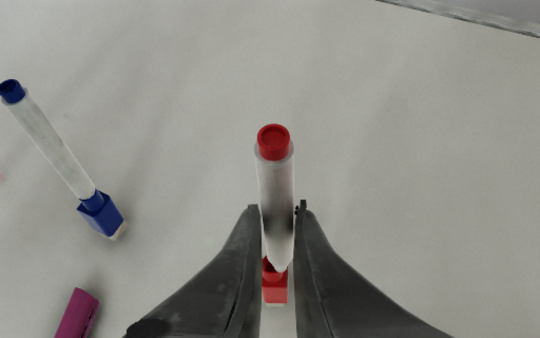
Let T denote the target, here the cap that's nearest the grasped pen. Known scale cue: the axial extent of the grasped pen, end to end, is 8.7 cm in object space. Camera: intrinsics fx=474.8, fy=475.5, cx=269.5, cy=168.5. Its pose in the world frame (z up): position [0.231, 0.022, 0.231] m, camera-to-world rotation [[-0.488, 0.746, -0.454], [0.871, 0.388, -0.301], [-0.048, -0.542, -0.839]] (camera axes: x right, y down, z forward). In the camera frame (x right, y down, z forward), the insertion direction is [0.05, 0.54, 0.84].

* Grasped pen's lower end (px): (280, 269)
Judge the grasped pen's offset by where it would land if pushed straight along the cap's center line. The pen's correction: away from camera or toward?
Away from the camera.
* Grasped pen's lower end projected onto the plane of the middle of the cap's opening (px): (281, 284)
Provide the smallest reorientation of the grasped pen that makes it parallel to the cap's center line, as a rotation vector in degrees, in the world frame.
[1, -1, 0]
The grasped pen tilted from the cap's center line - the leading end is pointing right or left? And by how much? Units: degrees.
0°
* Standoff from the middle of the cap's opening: 16.0 mm
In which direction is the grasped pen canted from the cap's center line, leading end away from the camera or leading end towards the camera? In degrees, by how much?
Away, 1°
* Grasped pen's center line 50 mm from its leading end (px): (277, 210)
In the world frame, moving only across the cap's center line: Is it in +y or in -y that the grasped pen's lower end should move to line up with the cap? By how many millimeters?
-y, 8.0 mm
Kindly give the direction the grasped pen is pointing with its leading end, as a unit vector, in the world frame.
[-0.01, -0.02, -1.00]
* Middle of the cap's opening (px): (271, 263)
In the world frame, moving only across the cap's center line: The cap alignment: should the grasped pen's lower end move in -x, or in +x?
-x
